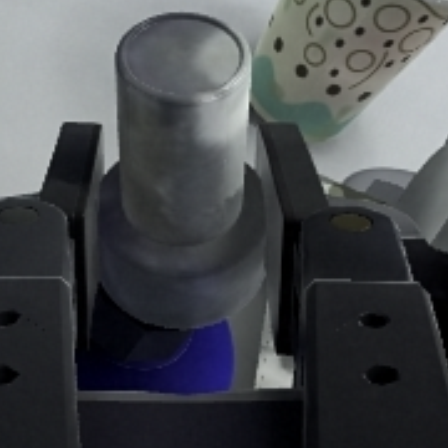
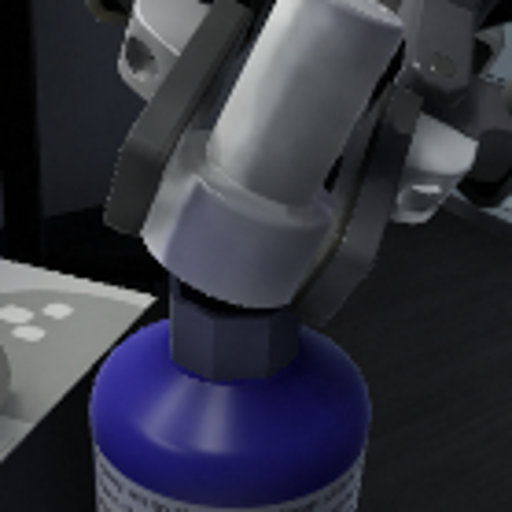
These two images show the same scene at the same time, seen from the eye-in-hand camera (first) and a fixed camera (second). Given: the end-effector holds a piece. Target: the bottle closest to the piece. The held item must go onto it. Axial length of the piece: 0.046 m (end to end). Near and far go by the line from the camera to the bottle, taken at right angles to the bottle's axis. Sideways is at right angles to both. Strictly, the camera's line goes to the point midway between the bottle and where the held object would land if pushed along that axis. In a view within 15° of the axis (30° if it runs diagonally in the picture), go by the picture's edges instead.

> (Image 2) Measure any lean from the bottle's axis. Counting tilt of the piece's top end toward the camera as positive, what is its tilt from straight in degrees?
4°

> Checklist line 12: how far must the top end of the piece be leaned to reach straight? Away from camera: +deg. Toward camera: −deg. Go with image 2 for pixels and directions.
4°

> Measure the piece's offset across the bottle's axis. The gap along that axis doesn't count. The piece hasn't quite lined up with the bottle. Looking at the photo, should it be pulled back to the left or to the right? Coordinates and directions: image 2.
It should be pulled back to the right.

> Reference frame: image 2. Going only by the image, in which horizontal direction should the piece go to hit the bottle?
Rightward
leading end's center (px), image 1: (181, 257)
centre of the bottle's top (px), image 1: (154, 275)
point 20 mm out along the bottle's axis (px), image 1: (201, 209)
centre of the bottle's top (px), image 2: (235, 284)
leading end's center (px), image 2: (220, 251)
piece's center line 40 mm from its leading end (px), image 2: (331, 34)
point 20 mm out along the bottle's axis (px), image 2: (239, 171)
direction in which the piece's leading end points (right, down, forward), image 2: [-0.42, 0.74, 0.52]
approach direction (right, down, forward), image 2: [-0.05, 0.86, 0.52]
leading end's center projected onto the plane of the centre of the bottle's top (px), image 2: (220, 284)
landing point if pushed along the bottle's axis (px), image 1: (168, 276)

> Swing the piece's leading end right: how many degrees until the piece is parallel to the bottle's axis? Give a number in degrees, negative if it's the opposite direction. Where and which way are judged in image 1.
-20

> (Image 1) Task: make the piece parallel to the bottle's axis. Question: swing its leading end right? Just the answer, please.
no

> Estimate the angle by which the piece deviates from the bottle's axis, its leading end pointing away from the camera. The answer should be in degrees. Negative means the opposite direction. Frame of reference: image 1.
11

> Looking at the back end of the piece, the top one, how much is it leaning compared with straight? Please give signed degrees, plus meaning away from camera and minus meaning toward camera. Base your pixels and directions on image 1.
-11°
